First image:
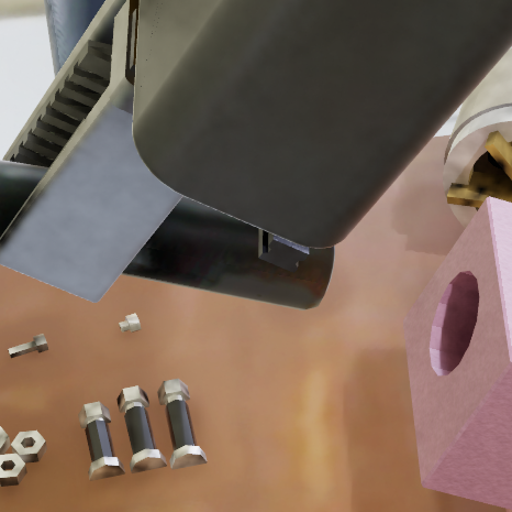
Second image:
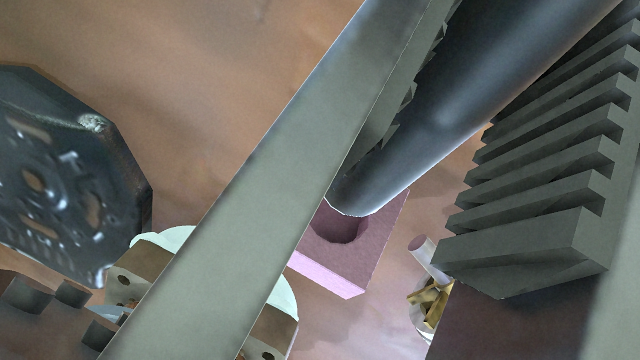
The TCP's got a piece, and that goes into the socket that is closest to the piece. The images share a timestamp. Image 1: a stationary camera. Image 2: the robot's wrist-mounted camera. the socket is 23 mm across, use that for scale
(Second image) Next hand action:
Swing the piece's rear end 7.3 degrees left and 6.8 degrees down in the image, pivoting on its leading end. Move the piece 7 mm right and 6 mm up in the image. Then slide it straight in.

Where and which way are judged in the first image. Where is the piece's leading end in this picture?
(328, 270)

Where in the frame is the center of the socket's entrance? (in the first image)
(454, 323)

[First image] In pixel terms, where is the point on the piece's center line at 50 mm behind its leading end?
(88, 225)

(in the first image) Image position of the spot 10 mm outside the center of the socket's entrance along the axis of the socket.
(411, 311)

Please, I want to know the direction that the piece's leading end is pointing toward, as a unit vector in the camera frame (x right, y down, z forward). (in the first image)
[0.97, 0.18, 0.17]

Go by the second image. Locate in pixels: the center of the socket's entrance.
(338, 210)

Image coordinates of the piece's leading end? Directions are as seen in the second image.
(347, 189)

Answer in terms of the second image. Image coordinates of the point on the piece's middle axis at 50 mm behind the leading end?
(478, 40)

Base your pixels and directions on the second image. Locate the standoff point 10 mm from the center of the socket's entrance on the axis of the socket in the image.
(346, 200)

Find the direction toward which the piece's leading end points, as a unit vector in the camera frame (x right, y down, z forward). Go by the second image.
[-0.34, 0.47, 0.81]

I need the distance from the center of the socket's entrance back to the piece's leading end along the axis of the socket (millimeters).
33 mm

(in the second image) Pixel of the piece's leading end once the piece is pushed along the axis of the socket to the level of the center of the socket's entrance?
(318, 225)

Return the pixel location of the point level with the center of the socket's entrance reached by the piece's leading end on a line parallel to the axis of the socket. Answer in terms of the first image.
(473, 310)
